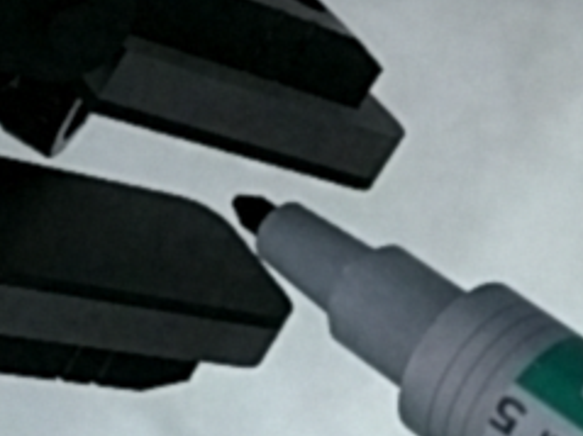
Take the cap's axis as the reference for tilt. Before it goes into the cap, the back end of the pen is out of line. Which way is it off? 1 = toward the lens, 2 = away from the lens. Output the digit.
1

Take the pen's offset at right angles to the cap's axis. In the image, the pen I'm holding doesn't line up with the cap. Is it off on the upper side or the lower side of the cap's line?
lower

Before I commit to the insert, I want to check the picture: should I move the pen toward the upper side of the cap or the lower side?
Move it toward the upper side in the picture.
